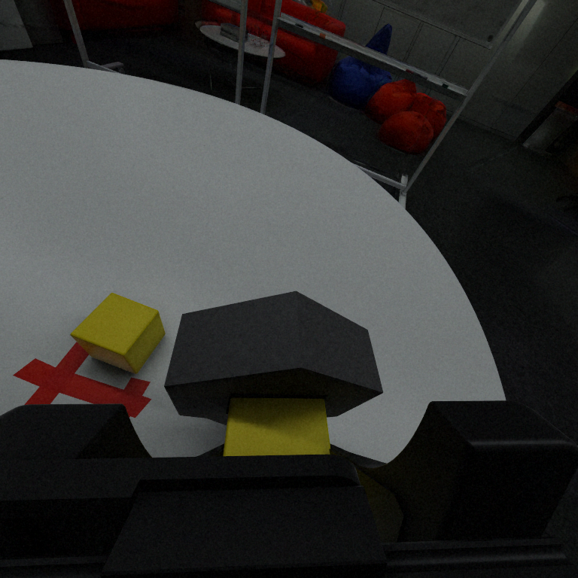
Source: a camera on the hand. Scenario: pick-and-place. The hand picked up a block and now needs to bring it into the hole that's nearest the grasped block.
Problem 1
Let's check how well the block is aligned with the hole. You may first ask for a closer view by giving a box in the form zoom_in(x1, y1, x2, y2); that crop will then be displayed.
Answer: zoom_in(210, 330, 400, 520)
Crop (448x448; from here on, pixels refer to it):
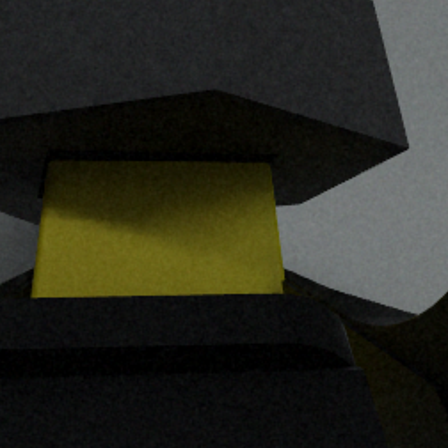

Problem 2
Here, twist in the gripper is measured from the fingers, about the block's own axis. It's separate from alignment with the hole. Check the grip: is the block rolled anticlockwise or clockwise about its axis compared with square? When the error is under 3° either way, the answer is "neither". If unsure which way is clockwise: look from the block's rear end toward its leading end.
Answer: Clockwise

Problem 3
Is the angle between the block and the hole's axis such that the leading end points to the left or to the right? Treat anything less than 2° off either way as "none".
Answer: none

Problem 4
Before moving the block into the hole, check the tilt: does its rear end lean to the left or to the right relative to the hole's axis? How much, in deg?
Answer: 0°

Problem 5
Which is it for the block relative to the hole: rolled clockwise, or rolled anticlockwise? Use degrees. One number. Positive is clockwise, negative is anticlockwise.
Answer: -5

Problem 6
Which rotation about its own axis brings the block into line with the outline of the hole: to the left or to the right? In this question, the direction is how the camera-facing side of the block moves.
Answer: Right

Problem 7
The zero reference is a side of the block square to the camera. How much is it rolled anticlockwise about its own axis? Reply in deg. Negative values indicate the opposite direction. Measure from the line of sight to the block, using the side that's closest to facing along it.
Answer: -6

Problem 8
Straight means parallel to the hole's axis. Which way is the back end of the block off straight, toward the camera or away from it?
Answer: Toward the camera, by 8°.

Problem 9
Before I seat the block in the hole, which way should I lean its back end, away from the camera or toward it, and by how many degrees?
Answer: Away from the camera, by 8 degrees.

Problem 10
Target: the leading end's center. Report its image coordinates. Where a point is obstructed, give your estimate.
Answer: (150, 197)

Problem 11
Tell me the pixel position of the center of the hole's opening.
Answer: (146, 178)

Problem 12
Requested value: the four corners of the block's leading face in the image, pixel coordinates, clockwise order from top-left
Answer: (47, 155), (271, 160), (227, 228), (50, 228)

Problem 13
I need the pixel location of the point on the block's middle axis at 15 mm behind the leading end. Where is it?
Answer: (150, 265)

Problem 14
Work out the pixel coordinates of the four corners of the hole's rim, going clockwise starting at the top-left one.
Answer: (47, 149), (280, 154), (217, 200), (37, 198)

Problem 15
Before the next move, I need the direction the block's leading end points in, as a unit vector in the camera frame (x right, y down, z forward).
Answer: [-0.04, -0.71, 0.70]

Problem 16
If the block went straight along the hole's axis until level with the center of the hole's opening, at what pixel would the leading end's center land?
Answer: (150, 179)

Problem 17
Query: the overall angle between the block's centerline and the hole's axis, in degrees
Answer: 8
